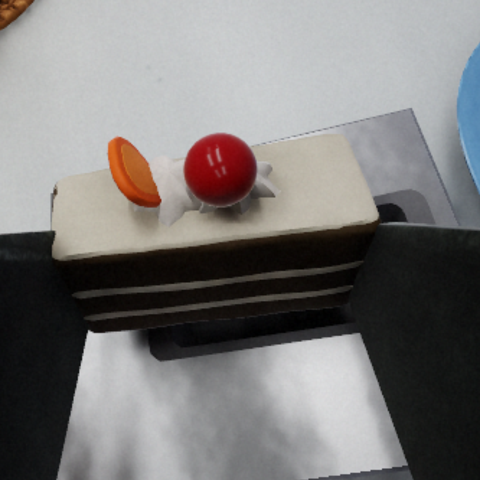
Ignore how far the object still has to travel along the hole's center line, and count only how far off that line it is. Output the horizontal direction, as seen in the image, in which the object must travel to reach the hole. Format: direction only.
right

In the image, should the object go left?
No

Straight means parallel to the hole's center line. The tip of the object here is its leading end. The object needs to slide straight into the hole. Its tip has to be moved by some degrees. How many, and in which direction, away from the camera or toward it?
9 degrees, away from the camera.

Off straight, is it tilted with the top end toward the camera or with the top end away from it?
Top away

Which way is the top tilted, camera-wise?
Away from the camera.

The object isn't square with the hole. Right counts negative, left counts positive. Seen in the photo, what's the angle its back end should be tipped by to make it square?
12°
